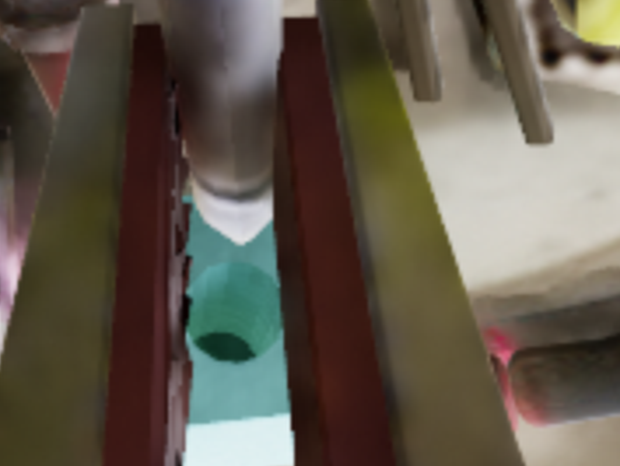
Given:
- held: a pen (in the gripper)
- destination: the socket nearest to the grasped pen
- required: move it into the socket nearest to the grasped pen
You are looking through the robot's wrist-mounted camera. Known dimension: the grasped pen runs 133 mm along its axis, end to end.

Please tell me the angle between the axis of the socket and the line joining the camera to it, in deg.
13°
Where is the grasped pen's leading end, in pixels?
(241, 235)
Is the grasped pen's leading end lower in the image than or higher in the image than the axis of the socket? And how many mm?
Higher, 5.5 mm
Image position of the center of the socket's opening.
(234, 310)
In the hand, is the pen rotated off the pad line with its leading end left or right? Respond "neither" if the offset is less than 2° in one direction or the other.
neither
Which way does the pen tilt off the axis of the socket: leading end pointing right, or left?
Right
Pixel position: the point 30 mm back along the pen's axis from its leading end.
(229, 93)
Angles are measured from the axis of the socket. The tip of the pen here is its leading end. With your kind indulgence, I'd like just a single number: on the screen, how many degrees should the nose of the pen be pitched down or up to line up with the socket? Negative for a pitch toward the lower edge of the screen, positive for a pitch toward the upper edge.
+2°
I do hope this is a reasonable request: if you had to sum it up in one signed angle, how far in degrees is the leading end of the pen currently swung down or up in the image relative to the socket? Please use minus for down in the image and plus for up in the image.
-2°
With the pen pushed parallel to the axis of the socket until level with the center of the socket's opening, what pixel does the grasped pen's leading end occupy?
(237, 252)
